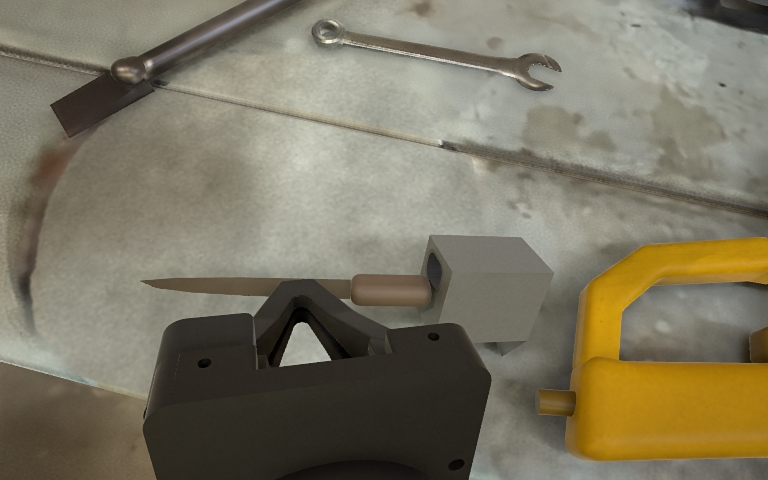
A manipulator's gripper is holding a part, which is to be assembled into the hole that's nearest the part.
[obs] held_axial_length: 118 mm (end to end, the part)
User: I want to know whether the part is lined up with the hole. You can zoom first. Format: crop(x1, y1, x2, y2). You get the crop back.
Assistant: crop(280, 200, 460, 380)
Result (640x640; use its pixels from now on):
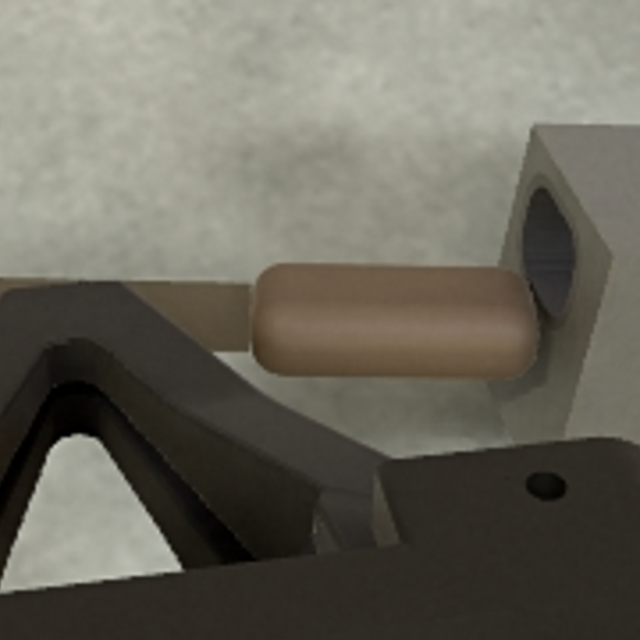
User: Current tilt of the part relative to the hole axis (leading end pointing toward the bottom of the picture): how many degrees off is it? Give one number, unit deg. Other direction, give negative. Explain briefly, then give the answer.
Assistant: Leading end at (534, 323)
30 mm back along its center line: (276, 318)
If it were straight, that would be at (284, 325)
The difference has a component of 5.6 px toward the top of the picture
At about 8.86 px/mm, that's 5.6 / 8.86 = 0.6 mm
Its tail end leans asin(0.6 / 30) = 1° that way, so its leading end points toward the bottom of the picture
Final answer: 1
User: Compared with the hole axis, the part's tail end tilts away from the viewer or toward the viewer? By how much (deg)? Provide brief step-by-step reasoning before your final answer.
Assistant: If it were straight, the part would be seen about 68° from end-on
It's seen about 81° from end-on
Its tail end leans 81 - 68 = 13° away from the viewer, so its leading end points toward the viewer
Final answer: away, 13 degrees
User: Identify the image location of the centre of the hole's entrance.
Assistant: (547, 250)
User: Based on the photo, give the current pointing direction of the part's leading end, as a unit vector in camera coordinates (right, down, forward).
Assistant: [1.00, 0.03, 0.06]
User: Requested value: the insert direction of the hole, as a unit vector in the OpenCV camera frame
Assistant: [0.96, 0.02, 0.28]
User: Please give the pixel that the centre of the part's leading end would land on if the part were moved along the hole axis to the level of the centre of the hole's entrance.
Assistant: (549, 323)
